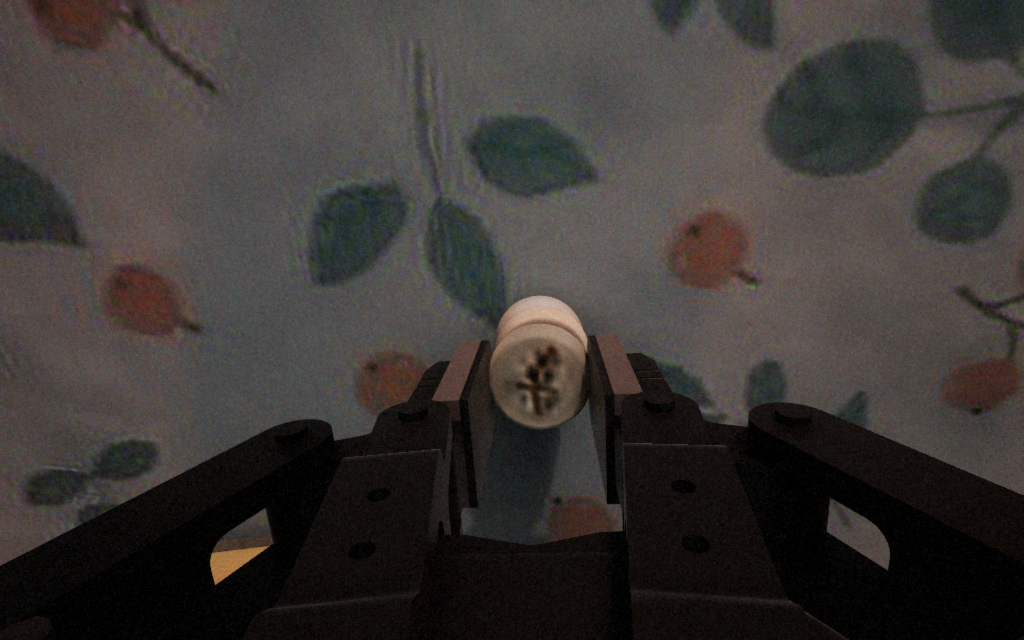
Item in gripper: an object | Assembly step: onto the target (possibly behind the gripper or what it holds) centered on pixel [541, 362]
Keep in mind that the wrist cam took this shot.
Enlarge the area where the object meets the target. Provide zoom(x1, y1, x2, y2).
zoom(450, 270, 640, 460)
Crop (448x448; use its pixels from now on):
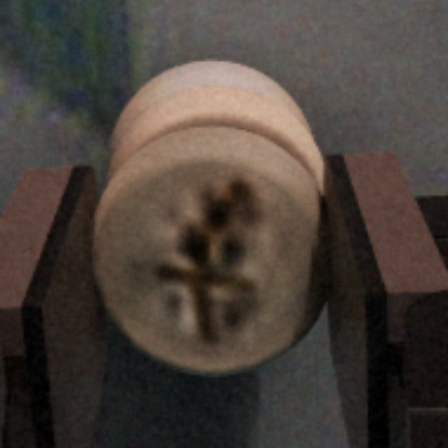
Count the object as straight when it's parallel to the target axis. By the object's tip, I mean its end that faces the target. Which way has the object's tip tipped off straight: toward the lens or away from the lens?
Away from the lens, by 8°.
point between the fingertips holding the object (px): (212, 276)
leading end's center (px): (213, 234)
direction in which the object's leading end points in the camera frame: [0.07, -0.23, 0.97]
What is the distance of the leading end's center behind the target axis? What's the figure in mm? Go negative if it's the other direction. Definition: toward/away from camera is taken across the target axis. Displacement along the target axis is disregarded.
0.2
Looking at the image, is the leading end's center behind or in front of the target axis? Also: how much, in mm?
behind, 0.2 mm
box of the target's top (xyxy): [105, 113, 326, 313]
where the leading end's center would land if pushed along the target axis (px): (213, 218)
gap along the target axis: 3.8 mm
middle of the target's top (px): (216, 217)
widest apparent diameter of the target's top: 221 px
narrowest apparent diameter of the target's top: 199 px
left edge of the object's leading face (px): (99, 232)
